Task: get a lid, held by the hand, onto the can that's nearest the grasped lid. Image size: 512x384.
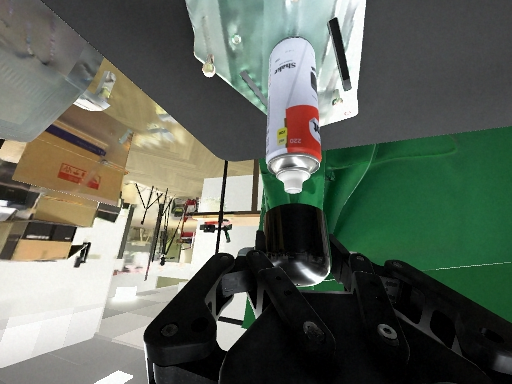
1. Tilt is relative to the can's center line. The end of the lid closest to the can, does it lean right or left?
It leans left.
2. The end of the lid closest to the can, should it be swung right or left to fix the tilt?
It should be swung right.
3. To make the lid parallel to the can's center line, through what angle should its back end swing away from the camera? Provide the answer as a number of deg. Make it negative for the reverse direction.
17
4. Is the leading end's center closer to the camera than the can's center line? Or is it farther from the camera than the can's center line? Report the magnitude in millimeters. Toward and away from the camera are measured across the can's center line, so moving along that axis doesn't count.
Unclear from this view: somewhere between 3.0 mm closer and 10.0 mm farther. A closer look or another angle would help.
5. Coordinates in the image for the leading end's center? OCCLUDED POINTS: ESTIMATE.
(294, 219)
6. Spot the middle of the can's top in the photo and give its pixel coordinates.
(293, 191)
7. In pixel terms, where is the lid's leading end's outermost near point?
(293, 202)
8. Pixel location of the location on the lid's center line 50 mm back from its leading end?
(296, 280)
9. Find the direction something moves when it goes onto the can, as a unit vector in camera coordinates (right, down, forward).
[0.05, -0.95, 0.30]
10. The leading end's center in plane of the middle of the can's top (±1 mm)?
No
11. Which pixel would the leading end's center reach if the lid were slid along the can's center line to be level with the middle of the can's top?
(293, 191)
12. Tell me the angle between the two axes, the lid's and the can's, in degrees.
17°
